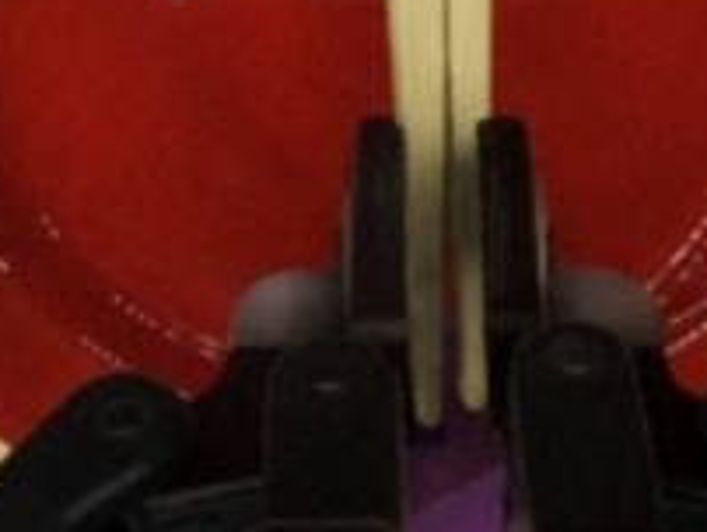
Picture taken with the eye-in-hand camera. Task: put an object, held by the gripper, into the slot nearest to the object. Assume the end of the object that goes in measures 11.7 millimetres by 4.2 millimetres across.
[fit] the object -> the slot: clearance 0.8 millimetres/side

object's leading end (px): (451, 409)
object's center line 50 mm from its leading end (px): (444, 131)
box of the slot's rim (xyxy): [364, 420, 446, 453]
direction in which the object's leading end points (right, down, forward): [0.04, 0.70, 0.72]
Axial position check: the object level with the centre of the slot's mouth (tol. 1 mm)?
no
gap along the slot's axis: 3.7 mm
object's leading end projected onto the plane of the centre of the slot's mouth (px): (453, 425)
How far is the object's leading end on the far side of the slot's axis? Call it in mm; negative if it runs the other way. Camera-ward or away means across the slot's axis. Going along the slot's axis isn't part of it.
+0.5
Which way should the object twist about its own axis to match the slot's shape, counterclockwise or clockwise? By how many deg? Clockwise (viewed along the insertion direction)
clockwise, 23.0°
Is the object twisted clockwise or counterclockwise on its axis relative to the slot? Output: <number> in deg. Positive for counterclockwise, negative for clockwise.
+23.0
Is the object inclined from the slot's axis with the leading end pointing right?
no
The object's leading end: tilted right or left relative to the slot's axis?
left
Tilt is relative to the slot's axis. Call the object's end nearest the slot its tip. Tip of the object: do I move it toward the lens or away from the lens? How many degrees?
Toward the lens, 1.8°
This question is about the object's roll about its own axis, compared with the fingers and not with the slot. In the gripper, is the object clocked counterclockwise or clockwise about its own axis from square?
counterclockwise
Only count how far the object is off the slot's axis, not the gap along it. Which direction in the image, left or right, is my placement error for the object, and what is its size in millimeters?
Right, 8.0 mm
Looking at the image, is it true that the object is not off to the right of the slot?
No
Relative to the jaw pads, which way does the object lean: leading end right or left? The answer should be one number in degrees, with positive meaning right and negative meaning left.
0.0
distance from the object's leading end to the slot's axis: 8.0 mm
